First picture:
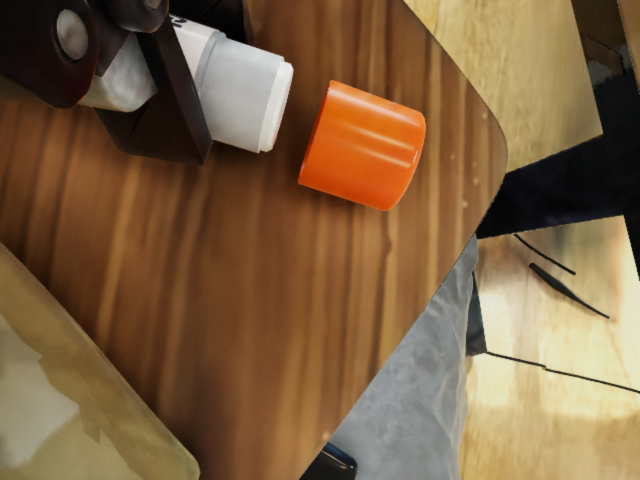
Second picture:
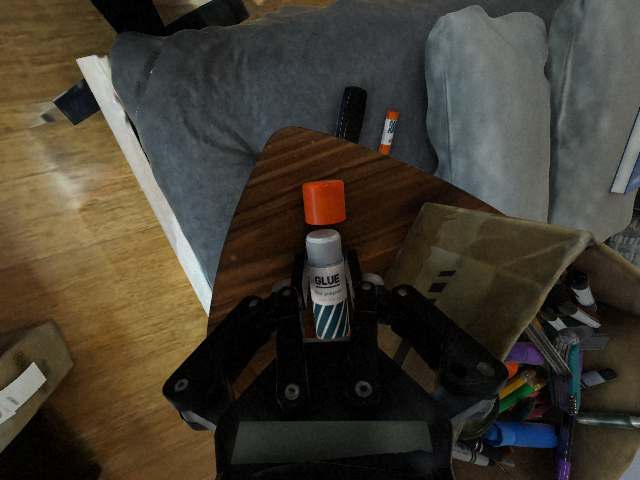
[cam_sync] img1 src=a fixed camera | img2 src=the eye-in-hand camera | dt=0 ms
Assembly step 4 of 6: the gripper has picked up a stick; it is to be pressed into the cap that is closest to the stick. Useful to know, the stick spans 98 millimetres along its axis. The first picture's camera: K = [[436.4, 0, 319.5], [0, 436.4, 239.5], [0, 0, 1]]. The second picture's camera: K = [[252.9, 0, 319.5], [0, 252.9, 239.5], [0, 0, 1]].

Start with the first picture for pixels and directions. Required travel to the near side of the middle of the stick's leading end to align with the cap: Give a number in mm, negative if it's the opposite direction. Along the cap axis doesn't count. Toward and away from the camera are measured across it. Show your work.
The first picture: leading end at [282, 110], cap at [313, 133]
The second picture: leading end at [322, 233], cap at [325, 219]
Let g be the gap along the axis, d the offset away from the first picture's camera, and s the offset downward in the first picture
s ≈ -2.8 mm
In the first picture it looks 9.2 mm out along the axis: 1.0 g + 0.04 d = 9.2
In the second picture it looks -3.1 mm across the axis (right is positive): -0.63 d + 0.78 s = -3.1
Solving: g = 9.1 mm, d = 1.5 mm
Answer: 1.5

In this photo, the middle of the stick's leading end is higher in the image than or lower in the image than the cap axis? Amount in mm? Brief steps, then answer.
Leading end at [282, 110], cap at [313, 133]
Gap along the axis ≈ 9.2 mm
Pushed straight in, it lands at [316, 122]
Its miss has a component of 11.2 px toward the top of the picture
Scale that way ≈ 3.98 px/mm
Offset = 11.2 / 3.98 = 2.8 mm
Answer: Higher, 2.8 mm

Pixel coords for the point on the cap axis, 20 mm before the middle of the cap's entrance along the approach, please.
[238, 107]

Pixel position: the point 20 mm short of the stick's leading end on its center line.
[206, 86]

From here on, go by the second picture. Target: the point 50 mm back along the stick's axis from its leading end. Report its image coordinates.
[329, 296]

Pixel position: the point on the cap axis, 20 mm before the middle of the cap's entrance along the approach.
[328, 247]

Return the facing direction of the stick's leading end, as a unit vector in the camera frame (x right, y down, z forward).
[-0.11, -0.94, -0.32]

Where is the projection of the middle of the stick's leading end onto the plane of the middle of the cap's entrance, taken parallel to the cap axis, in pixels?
[321, 220]
